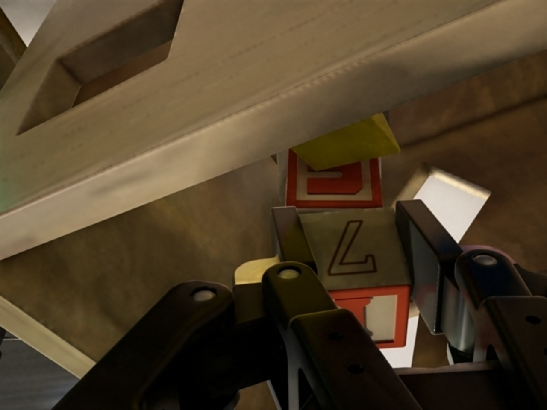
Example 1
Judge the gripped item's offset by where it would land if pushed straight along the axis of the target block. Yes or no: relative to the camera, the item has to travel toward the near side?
No

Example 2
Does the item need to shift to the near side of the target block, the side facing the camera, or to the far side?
far

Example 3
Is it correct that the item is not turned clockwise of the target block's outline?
Yes

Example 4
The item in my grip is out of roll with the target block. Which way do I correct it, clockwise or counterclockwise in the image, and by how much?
Clockwise, by 2.9°.

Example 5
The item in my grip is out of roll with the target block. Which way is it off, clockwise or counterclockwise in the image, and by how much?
Counterclockwise, by 2.9°.

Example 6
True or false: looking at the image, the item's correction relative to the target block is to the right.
False

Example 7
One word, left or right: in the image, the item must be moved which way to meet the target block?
left

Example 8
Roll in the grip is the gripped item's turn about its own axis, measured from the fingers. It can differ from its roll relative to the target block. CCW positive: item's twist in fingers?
+5.8°

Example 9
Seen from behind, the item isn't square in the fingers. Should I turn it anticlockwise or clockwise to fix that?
clockwise

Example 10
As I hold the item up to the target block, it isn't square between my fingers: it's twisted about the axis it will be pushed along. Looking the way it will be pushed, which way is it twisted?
Counterclockwise

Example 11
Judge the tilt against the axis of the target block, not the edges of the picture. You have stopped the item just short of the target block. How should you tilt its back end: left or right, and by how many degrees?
Left, 4.2°

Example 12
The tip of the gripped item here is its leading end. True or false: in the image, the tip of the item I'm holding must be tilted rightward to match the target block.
True

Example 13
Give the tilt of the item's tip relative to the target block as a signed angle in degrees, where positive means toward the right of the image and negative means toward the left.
-4.2°
